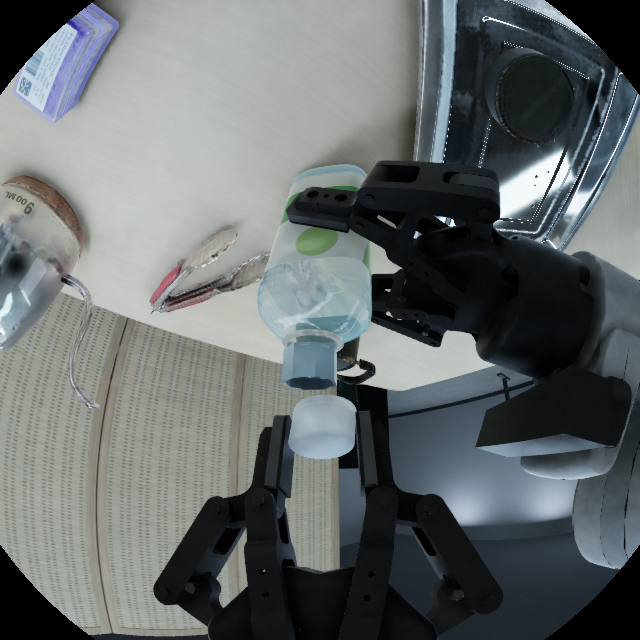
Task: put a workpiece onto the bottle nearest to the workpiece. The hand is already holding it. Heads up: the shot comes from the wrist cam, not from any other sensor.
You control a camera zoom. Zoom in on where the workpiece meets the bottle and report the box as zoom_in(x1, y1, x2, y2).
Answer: zoom_in(250, 340, 380, 470)
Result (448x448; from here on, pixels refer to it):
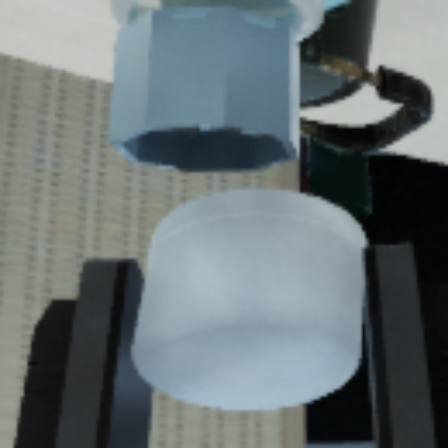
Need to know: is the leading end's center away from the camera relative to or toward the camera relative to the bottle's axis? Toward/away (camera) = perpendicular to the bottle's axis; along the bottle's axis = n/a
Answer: Away
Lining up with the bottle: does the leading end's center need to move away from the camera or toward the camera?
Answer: Toward
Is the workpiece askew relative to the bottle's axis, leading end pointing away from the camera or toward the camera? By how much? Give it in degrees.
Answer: Away, 23.9 degrees
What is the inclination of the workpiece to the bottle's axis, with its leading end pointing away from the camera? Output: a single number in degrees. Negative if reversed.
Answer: 23.9
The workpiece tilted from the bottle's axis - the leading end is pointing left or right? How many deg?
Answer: Right, 0.3 degrees
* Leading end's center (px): (258, 249)
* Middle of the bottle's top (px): (206, 151)
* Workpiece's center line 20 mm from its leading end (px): (257, 369)
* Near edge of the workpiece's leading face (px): (263, 187)
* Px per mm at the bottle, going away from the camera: 1.8
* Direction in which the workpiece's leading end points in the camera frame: [0.02, -0.62, 0.79]
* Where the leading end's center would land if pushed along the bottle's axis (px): (259, 170)
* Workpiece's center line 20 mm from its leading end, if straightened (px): (256, 381)
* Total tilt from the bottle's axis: 23.9 degrees
